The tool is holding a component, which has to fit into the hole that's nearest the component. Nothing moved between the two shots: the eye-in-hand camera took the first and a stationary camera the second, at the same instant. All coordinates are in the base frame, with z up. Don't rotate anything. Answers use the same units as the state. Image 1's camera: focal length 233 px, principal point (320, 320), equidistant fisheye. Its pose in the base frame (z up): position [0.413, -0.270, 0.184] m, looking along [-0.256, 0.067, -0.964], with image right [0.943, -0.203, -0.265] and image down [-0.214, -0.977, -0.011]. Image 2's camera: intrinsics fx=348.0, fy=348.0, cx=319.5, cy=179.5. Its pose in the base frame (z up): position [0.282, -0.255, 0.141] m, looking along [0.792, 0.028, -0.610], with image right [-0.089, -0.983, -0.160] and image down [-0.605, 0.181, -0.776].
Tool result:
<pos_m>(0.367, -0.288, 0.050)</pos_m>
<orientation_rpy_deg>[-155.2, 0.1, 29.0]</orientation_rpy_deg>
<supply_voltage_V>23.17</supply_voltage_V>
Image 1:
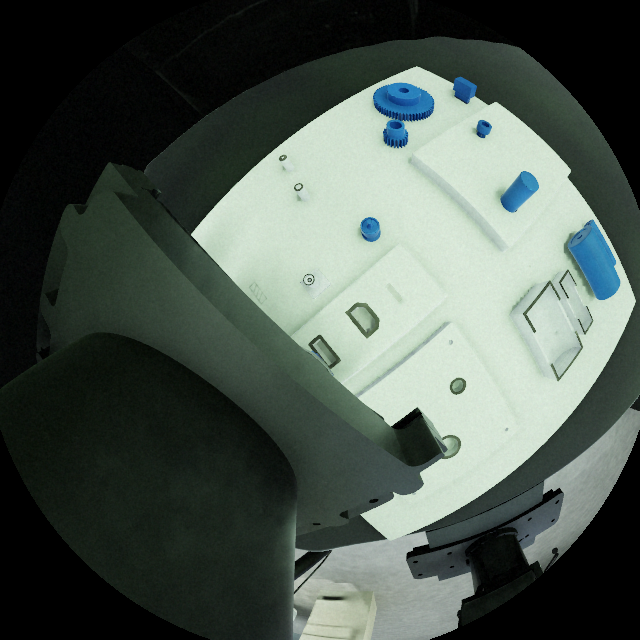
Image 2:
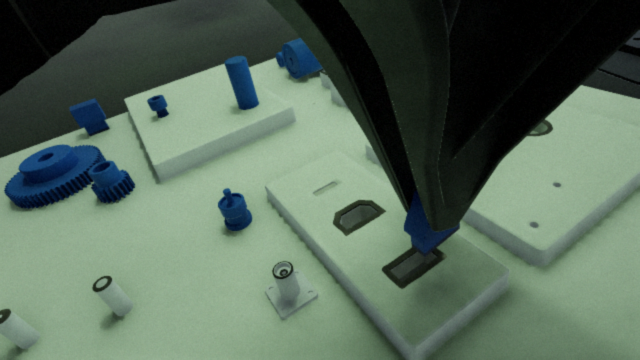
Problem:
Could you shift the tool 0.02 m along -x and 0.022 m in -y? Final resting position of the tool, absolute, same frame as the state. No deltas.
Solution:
(0.347, -0.310, 0.050)
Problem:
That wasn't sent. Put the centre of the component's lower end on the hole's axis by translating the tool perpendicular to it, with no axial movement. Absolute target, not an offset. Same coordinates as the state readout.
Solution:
(0.367, -0.280, 0.050)
